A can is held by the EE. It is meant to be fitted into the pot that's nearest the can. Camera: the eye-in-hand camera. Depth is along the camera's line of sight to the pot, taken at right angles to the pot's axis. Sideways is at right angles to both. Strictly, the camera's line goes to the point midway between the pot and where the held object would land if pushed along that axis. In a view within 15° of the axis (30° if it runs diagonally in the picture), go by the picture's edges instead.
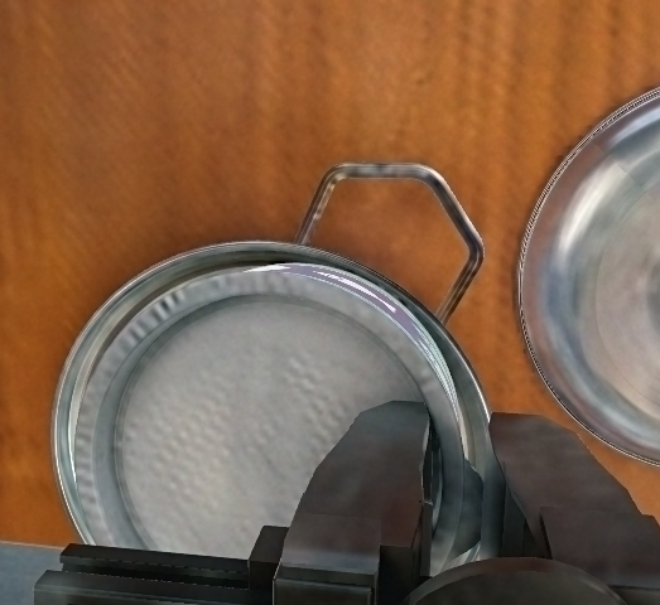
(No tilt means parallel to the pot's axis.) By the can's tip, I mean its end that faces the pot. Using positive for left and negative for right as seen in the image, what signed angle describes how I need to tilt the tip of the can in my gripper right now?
4°
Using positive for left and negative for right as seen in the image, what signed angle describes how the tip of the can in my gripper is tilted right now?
-4°
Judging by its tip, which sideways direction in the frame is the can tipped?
Right
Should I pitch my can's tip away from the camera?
No.
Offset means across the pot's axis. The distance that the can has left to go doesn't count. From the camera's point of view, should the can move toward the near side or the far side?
Toward the far side.
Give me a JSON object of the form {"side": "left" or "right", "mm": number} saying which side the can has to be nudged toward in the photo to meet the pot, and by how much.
{"side": "left", "mm": 2.5}
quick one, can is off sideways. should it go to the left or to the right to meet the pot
to the left
